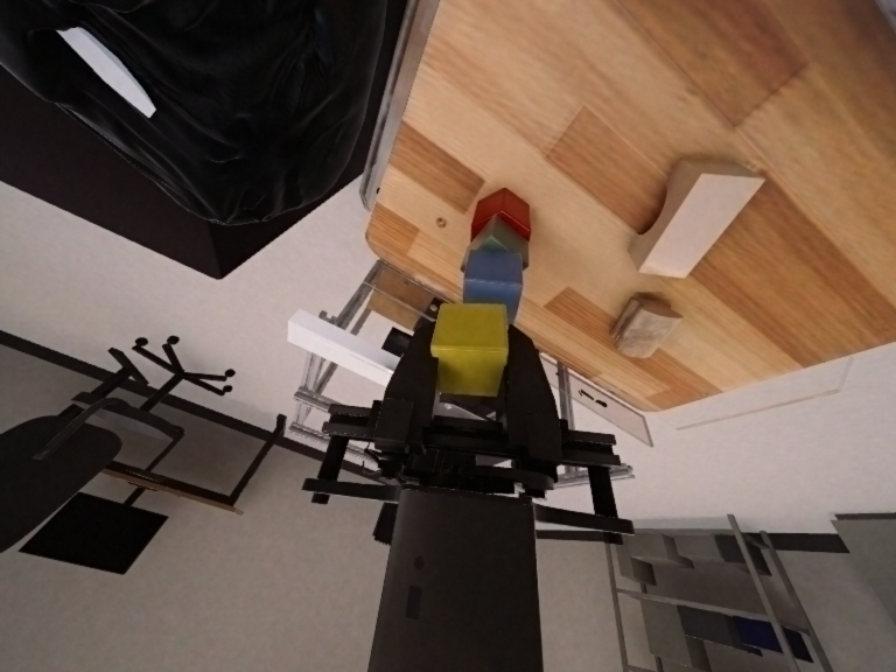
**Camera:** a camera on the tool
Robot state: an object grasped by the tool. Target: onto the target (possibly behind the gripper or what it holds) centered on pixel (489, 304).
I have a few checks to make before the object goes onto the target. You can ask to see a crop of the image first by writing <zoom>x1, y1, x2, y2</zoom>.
<zoom>400, 230, 550, 380</zoom>
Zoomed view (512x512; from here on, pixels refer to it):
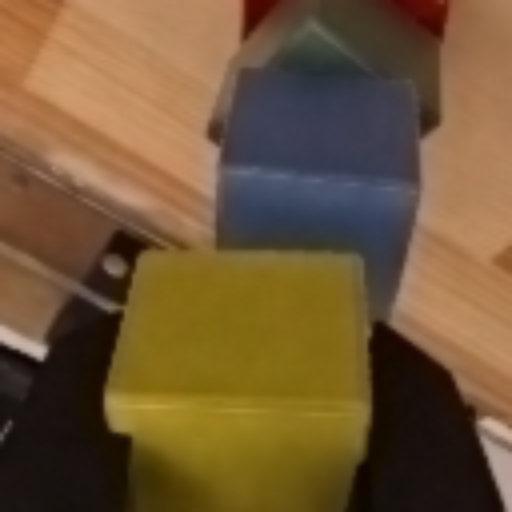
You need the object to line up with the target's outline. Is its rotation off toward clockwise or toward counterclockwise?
It's off toward counterclockwise.
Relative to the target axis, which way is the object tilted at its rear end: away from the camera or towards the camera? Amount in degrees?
Towards, 5.1 deg
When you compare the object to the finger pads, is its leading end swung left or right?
Right
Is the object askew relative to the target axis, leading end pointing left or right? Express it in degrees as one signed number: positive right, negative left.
-3.8
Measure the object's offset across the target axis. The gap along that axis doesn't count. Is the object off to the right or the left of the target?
It's off to the left.
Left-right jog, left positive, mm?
-6.0 mm
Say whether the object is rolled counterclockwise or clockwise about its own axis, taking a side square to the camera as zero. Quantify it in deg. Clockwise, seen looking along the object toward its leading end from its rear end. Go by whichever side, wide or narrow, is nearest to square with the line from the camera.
Counterclockwise, 5.7 deg
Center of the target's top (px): (307, 254)
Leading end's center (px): (251, 332)
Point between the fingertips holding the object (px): (247, 373)
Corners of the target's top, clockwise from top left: (214, 164), (424, 187), (390, 334), (211, 310)
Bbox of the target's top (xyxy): [211, 164, 424, 334]
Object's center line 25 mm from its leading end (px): (236, 465)
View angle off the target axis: 40.3 deg
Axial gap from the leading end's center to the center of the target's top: 18.0 mm
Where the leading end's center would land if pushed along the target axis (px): (268, 250)
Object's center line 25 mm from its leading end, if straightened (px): (220, 474)
